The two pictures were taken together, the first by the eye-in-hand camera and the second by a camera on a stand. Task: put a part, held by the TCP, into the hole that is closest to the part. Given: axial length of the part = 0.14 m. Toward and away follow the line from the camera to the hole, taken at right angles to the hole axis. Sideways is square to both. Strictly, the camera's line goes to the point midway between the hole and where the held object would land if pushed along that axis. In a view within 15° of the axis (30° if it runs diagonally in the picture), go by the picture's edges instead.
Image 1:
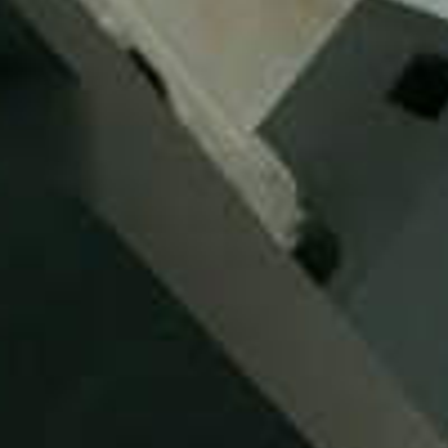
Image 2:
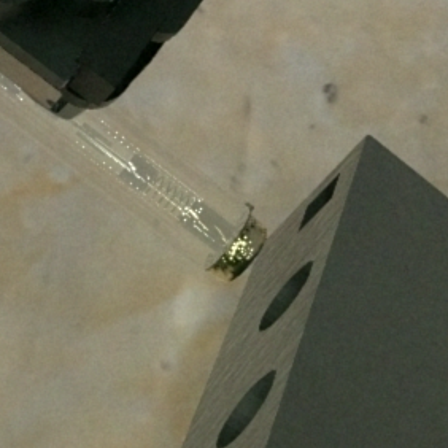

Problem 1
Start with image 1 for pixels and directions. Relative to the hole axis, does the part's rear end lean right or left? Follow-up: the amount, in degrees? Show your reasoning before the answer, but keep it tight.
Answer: Leading end at [271, 230]
10 mm back along its center line: [239, 192]
If it were straight, that would be at [239, 191]
The difference has a component of 0.6 px left
At about 7.07 px/mm, that's 0.6 / 7.07 = 0.1 mm
Its rear end leans asin(0.1 / 10) = 1° that way, so its leading end points right
Answer: 1 deg left

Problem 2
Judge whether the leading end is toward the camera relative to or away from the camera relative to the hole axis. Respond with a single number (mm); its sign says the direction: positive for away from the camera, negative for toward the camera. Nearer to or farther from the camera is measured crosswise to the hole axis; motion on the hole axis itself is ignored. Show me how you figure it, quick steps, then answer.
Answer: Image 1: leading end at [271, 230], hole at [293, 261]
Image 2: leading end at [251, 259], hole at [286, 295]
Let g be the gap along the axis, d the offset away from image 1's camera, and s the offset to the right in image 1
s ≈ 0.5 mm
In image 1 it looks 5.3 mm out along the axis: 0.67 g + 0.74 d = 5.3
In image 2 it looks 9.2 mm out along the axis: 0.98 g + 0.15 d + 0.14 s = 9.2
Solving: g = 9.5 mm, d = -1.5 mm
Answer: -1.5
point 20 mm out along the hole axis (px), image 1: [230, 186]
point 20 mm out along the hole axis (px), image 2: [200, 230]
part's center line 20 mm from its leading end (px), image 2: [164, 192]
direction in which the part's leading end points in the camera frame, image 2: [0.77, 0.59, 0.25]
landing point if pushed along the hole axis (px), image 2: [291, 290]
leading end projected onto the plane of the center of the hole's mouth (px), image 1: [300, 265]
